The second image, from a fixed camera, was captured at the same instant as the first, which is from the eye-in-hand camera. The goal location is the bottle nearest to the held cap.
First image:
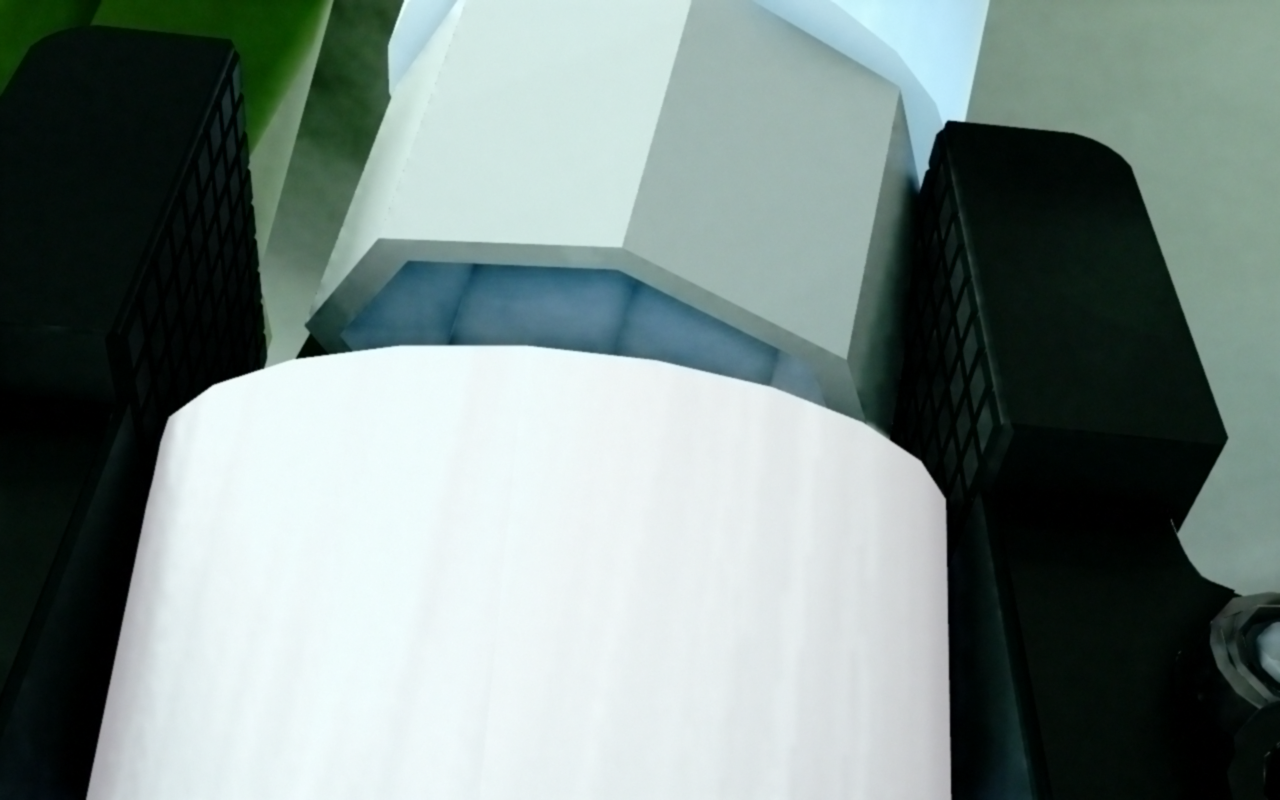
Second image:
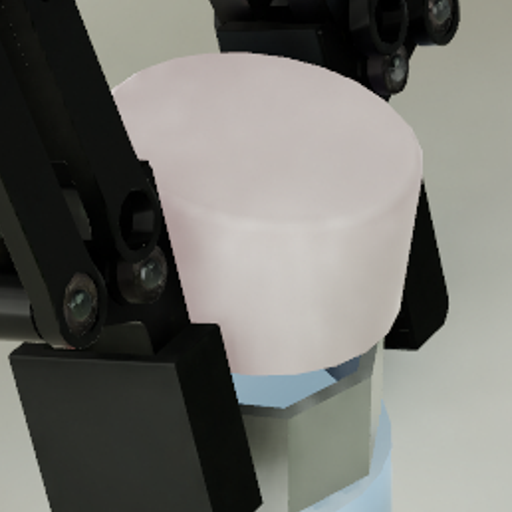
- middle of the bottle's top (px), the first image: [594, 401]
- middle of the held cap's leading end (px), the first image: [554, 510]
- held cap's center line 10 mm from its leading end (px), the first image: [530, 770]
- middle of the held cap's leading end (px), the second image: [240, 279]
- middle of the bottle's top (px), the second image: [256, 329]
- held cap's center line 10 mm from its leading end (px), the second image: [253, 188]
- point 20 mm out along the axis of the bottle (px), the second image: [256, 163]
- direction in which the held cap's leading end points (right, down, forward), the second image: [-0.14, 0.85, 0.51]
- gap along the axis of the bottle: 5.7 mm
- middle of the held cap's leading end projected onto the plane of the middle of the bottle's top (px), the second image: [240, 325]
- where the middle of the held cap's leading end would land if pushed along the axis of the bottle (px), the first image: [590, 382]

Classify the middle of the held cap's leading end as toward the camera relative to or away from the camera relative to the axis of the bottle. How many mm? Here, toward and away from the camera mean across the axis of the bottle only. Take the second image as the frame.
away, 0.6 mm

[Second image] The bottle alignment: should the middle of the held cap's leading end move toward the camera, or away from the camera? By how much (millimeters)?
toward, 0.6 mm

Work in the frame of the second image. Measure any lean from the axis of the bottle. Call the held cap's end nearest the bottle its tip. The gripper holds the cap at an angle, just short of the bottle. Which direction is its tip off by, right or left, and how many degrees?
Left, 7 degrees

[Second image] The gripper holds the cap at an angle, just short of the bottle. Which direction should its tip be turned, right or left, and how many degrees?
Right, 7 degrees

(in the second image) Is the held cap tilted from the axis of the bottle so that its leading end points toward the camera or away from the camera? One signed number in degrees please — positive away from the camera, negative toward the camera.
-7

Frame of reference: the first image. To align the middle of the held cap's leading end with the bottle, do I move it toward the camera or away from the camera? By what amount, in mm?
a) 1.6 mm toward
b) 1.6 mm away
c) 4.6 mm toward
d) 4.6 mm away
b

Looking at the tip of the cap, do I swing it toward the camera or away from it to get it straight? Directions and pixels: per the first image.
Away

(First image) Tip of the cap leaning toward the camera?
Yes
